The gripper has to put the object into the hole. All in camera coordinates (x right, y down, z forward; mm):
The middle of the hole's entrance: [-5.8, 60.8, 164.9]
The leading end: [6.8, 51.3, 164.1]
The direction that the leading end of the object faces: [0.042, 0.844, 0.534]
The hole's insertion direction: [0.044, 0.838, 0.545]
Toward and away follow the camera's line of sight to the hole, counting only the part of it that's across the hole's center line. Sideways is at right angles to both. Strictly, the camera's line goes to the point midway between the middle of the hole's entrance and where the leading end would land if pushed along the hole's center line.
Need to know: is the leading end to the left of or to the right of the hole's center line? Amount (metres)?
0.0132 m right

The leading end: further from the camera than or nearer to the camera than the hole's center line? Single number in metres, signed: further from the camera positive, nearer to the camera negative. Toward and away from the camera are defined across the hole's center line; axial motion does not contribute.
0.0038

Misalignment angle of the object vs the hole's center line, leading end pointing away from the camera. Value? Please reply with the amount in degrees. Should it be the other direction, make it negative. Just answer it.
-1
